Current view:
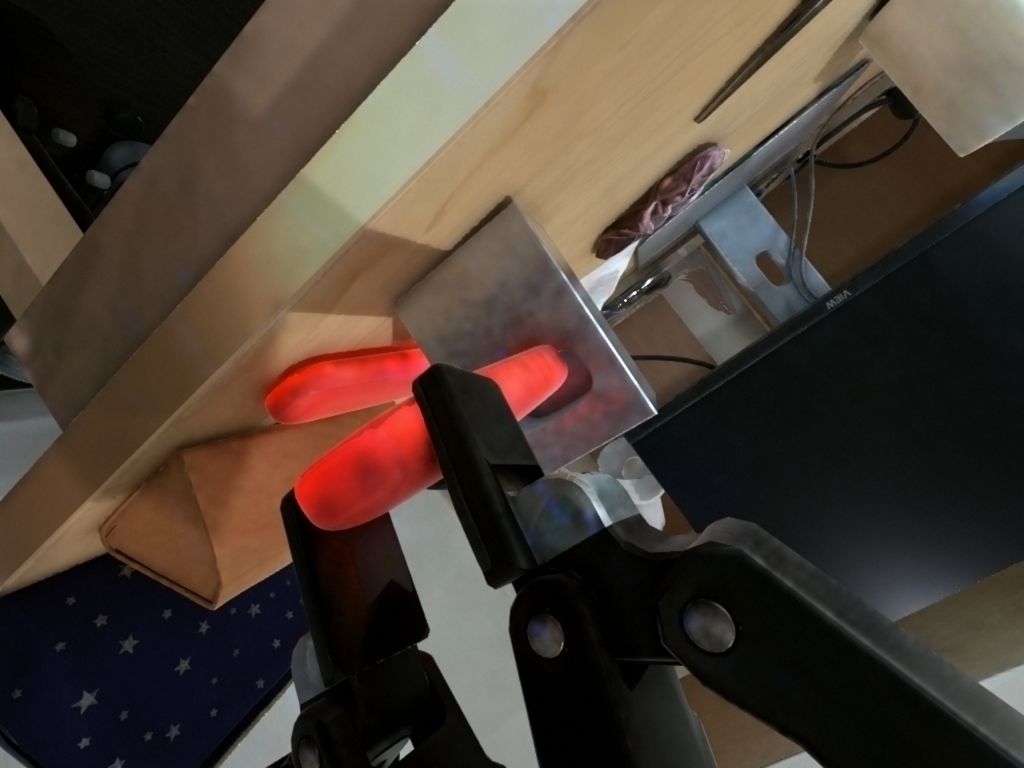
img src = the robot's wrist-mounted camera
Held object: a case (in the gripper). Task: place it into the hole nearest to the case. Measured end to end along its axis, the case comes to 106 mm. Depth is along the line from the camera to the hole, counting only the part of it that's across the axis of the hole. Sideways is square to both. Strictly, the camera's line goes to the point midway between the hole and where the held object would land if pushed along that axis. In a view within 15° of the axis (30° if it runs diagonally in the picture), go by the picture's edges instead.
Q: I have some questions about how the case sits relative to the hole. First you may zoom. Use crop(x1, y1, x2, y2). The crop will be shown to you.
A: crop(300, 250, 700, 650)
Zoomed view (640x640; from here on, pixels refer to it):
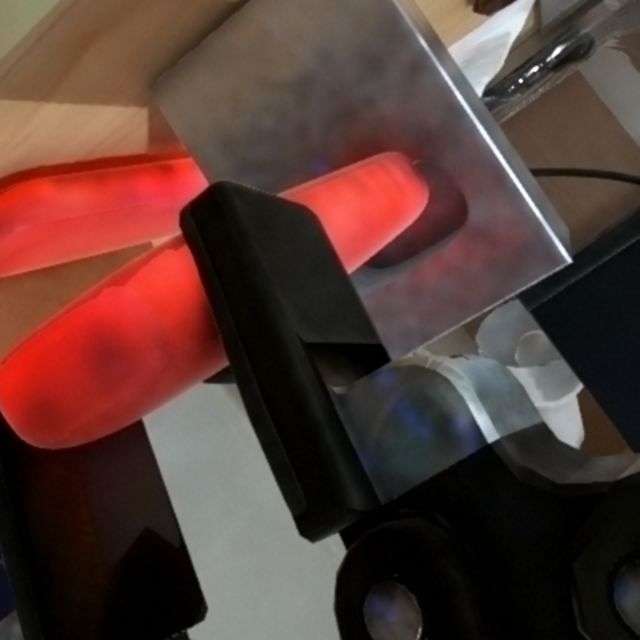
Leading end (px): [349, 217]
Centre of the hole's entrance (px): [381, 232]
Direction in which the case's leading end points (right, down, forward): [0.28, -0.15, 0.95]
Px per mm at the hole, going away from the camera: 3.7
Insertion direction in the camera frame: [0.30, -0.14, 0.94]
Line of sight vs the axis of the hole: 17°
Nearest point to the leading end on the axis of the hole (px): [375, 236]
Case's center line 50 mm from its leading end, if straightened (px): [271, 256]
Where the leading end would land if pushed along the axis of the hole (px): [356, 214]
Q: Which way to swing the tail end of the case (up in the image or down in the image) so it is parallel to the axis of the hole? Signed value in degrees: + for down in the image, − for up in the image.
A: -1
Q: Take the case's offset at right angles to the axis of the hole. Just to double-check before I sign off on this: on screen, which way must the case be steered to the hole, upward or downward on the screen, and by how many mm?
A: Downward, 7.4 mm
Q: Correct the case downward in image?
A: Yes
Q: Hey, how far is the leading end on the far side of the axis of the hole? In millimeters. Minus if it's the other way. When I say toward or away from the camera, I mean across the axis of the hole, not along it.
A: 3.2
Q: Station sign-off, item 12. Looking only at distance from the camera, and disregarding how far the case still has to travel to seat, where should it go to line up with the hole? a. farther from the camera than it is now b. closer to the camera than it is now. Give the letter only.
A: b
